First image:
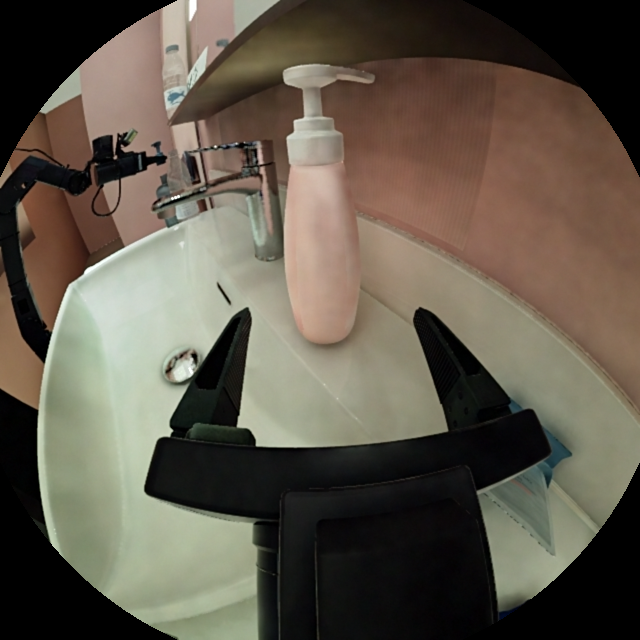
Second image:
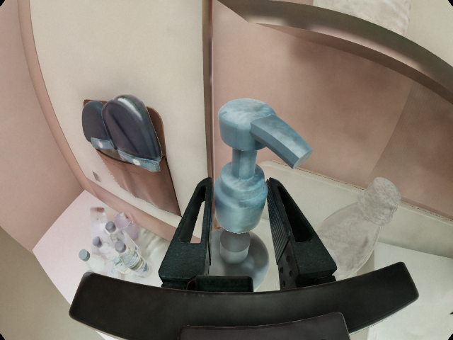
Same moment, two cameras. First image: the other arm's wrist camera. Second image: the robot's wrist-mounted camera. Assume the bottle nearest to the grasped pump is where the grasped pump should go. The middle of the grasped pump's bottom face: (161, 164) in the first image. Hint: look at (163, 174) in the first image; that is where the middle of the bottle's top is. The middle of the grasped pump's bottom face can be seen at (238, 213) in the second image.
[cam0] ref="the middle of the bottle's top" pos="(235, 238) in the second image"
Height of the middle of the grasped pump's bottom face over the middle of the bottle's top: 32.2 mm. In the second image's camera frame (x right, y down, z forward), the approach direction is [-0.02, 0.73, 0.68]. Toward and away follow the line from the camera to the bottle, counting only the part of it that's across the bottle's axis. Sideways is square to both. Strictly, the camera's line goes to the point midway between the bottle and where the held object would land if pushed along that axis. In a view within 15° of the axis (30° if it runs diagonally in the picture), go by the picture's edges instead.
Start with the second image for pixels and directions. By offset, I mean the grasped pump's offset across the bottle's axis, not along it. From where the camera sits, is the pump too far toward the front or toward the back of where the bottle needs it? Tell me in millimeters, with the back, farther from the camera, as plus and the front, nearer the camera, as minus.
+1.8 mm

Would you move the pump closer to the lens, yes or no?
Yes

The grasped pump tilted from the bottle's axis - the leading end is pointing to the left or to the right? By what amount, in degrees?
0°
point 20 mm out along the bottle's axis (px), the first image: (161, 168)
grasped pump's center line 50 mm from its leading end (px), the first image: (158, 148)
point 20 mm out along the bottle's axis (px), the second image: (236, 225)
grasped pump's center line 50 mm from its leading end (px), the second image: (244, 150)
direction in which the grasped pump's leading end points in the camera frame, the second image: [-0.02, 0.74, 0.68]
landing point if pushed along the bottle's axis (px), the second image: (235, 236)
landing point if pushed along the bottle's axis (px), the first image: (164, 174)

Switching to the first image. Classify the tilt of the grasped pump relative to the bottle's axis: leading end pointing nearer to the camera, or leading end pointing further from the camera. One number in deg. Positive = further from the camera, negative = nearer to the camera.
0

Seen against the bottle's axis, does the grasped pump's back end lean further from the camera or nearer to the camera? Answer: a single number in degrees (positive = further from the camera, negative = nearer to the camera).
0
